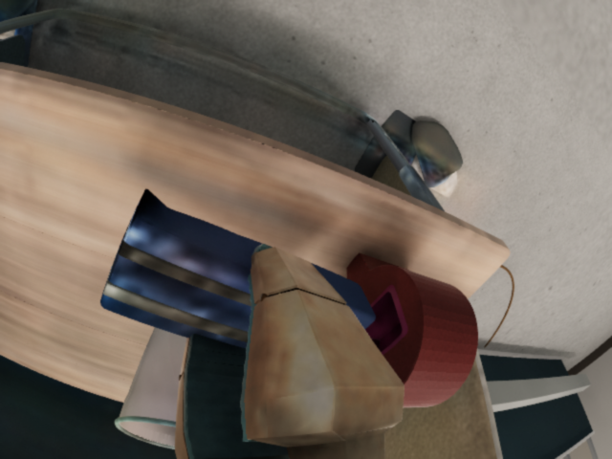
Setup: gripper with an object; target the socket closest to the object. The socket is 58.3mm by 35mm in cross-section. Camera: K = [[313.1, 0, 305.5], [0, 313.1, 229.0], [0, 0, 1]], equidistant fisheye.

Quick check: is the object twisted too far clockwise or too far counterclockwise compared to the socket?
counterclockwise

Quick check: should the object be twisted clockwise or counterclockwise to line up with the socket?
clockwise

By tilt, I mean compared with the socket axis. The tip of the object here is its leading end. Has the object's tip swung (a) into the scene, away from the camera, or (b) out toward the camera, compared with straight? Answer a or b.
a

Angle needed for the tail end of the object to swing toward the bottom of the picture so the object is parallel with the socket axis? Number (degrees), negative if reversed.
4

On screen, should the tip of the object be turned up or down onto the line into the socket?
up

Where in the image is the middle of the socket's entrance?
[369, 334]

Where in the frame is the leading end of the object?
[340, 328]

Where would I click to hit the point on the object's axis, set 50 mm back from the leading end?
[276, 308]

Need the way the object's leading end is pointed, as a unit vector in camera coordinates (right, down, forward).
[0.76, 0.40, 0.51]

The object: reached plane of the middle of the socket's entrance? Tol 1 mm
No

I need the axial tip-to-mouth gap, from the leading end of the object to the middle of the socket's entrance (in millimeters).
23.8 mm

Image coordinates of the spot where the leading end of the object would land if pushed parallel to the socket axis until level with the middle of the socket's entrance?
[369, 334]
